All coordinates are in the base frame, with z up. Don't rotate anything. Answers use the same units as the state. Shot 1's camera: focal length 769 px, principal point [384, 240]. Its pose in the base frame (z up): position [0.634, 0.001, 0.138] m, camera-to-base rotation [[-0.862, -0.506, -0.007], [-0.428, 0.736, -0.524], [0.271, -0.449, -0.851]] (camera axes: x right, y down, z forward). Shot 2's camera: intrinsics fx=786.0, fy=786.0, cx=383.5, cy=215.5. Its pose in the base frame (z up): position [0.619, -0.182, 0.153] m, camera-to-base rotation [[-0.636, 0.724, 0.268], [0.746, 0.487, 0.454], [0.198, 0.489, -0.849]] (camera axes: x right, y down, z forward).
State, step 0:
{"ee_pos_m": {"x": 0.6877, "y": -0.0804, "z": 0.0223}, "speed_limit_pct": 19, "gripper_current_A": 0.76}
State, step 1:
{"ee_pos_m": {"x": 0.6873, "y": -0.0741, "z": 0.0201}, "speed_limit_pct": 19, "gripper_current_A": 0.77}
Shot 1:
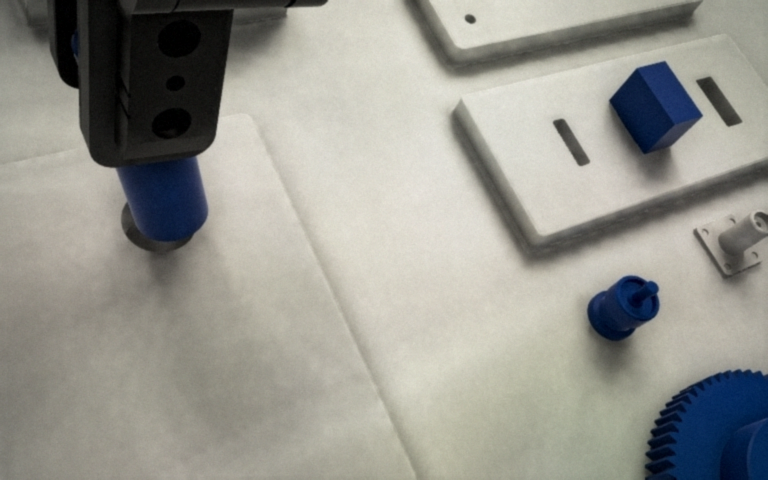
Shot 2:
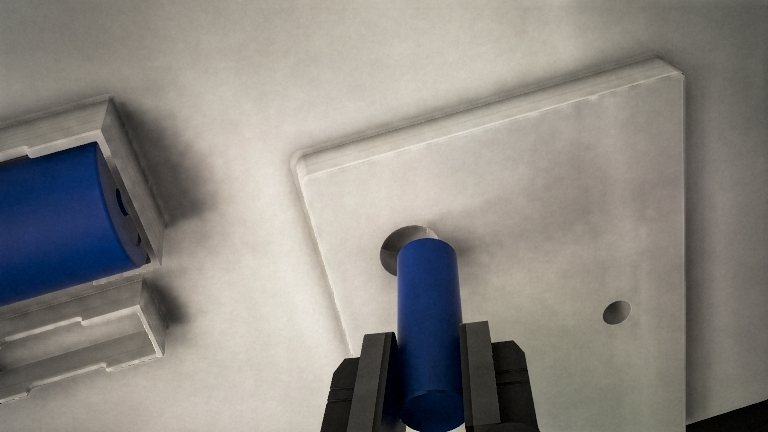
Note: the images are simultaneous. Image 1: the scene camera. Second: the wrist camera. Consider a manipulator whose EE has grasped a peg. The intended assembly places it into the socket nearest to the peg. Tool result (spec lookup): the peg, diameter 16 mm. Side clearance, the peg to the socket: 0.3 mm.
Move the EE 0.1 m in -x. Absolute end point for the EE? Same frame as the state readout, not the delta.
{"x": 0.5873, "y": -0.0741, "z": 0.0201}
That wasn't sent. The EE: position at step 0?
{"x": 0.6877, "y": -0.0804, "z": 0.0223}
